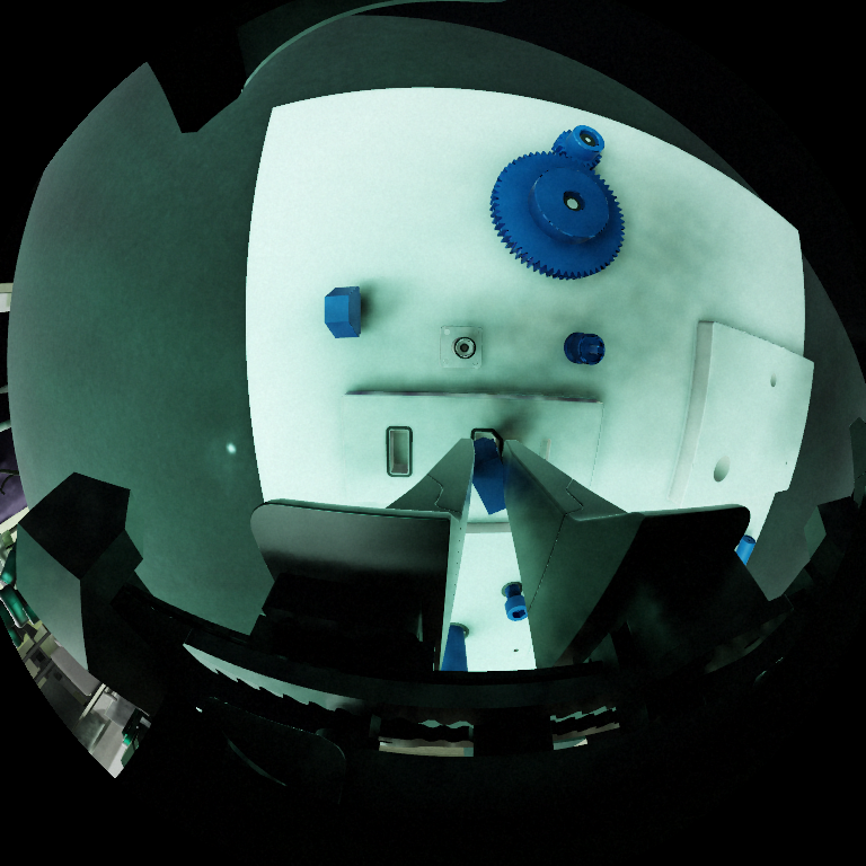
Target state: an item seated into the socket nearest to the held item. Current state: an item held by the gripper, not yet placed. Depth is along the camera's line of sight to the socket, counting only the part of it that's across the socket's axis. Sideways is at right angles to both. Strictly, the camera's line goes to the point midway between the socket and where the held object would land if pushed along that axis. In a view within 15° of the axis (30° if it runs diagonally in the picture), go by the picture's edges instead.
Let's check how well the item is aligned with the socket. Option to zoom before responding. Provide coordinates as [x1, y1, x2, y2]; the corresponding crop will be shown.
[420, 390, 540, 510]
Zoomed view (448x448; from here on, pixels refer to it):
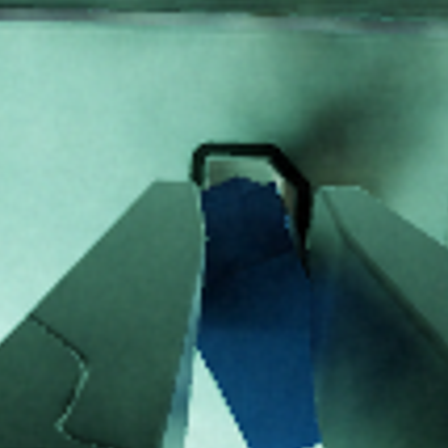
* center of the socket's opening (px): (247, 238)
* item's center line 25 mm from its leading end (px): (274, 358)
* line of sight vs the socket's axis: 22 degrees
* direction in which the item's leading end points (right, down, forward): [0.06, -0.37, 0.93]
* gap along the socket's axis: 2.9 mm
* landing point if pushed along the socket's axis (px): (247, 234)

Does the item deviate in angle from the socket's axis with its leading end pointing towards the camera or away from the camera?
towards

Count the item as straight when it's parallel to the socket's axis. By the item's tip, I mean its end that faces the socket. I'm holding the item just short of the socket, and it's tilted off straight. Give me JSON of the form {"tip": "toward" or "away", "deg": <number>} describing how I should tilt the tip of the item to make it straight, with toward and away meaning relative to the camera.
{"tip": "away", "deg": 3}

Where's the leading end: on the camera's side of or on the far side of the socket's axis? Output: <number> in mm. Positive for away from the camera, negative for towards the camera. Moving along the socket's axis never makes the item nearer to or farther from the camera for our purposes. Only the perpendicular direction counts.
-0.5

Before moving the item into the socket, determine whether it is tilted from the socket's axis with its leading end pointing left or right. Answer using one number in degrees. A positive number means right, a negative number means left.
+6

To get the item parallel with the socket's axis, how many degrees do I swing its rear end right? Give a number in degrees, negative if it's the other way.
+6
